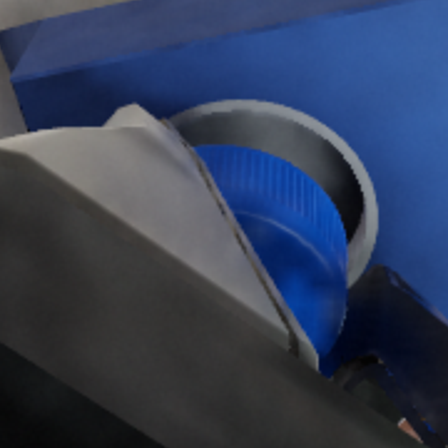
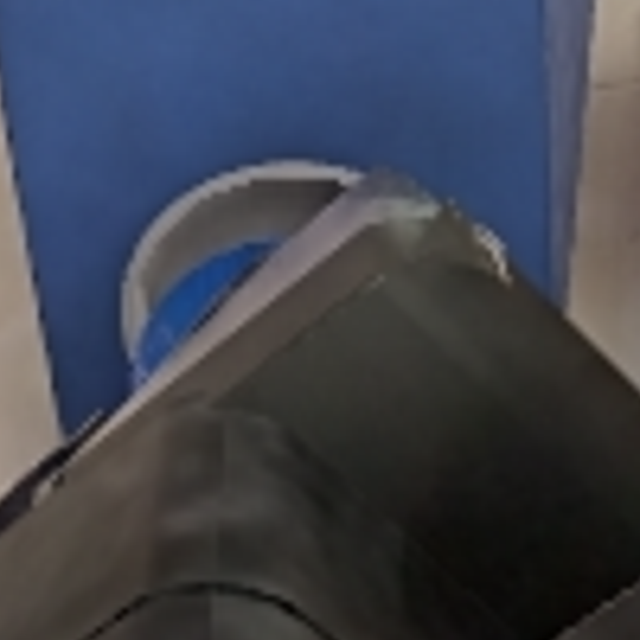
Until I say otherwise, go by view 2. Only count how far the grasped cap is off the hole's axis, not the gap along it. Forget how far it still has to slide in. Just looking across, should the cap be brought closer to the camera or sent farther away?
closer
